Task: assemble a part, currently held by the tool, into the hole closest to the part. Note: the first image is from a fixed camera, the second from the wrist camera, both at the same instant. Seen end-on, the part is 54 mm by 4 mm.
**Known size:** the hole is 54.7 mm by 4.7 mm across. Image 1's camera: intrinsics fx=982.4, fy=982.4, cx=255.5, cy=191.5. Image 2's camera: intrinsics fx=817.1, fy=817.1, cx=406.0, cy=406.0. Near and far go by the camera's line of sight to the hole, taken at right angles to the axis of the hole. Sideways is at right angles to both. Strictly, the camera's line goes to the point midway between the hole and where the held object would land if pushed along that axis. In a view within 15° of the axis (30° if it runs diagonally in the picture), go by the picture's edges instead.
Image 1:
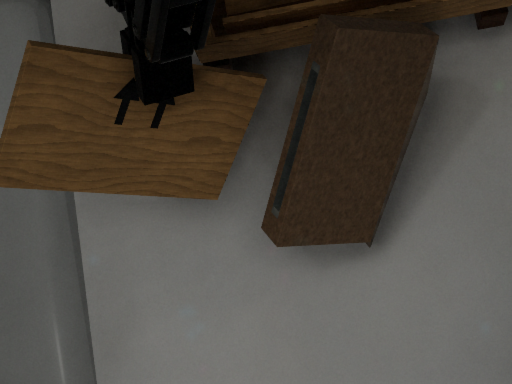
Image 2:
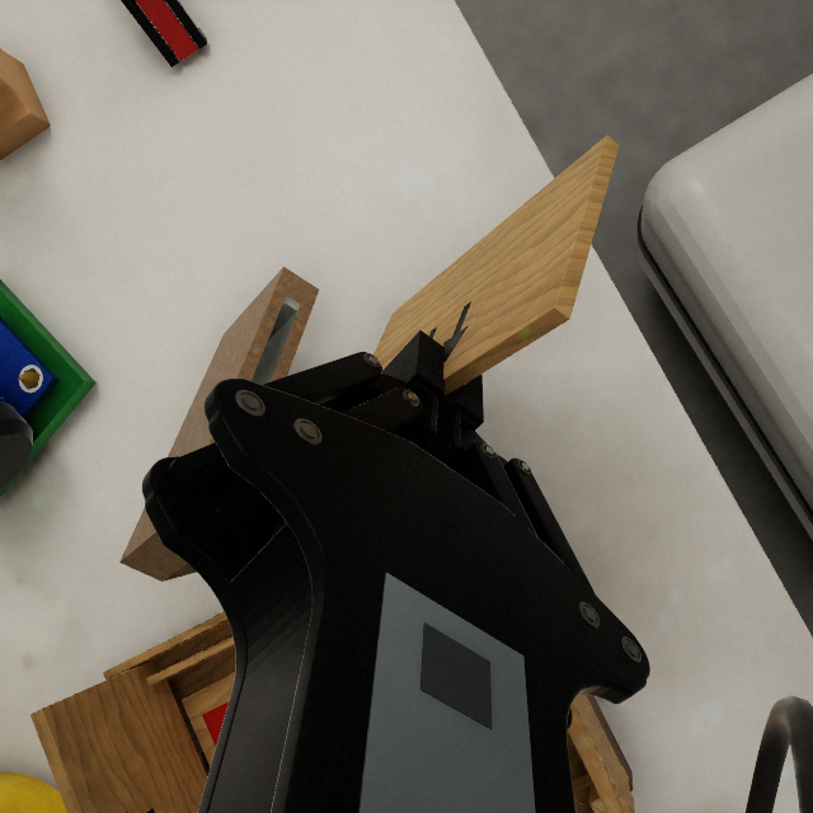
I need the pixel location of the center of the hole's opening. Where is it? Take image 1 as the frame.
(294, 142)

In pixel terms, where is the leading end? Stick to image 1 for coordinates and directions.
(239, 139)

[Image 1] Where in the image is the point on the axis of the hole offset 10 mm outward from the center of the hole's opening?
(270, 142)

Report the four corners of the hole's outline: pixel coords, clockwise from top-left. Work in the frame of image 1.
(311, 68), (318, 73), (279, 212), (273, 205)

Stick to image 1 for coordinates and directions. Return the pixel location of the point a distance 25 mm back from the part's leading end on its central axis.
(181, 133)

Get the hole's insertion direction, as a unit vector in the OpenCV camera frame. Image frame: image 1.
[0.87, -0.02, 0.49]

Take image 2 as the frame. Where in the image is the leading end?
(367, 383)

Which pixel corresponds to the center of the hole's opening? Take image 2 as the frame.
(262, 377)

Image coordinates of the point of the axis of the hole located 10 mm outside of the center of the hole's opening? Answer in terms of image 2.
(279, 361)

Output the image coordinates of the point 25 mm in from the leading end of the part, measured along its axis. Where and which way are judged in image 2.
(414, 348)

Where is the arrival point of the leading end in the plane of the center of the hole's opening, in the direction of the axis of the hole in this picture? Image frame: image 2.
(356, 391)

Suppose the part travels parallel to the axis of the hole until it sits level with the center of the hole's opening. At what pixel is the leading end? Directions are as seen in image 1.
(252, 139)

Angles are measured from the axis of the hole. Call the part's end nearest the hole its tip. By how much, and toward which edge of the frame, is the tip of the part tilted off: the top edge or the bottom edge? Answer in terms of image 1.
4° toward the bottom edge

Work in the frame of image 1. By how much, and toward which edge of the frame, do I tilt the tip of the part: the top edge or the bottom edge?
4° toward the top edge

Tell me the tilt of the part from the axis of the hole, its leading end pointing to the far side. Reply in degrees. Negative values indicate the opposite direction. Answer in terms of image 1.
4

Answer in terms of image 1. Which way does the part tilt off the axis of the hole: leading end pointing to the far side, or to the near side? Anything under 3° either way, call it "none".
Far side

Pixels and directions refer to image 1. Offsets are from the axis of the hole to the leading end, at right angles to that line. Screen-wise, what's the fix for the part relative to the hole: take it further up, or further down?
Take it further down on the screen.

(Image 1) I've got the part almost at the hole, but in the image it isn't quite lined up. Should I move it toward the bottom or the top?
bottom

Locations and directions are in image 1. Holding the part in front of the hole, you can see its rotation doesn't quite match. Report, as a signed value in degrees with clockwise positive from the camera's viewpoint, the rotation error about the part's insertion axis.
+5 degrees

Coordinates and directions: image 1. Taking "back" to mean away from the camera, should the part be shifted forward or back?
forward

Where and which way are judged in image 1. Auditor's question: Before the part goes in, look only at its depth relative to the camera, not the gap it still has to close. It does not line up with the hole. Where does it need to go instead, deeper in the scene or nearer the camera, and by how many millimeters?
Nearer the camera, 30.2 mm

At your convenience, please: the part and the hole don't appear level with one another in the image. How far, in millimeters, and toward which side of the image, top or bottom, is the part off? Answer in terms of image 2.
Toward the bottom, 20.0 mm

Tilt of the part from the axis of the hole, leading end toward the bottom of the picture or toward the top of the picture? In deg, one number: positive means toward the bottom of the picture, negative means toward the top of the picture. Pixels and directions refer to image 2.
-1
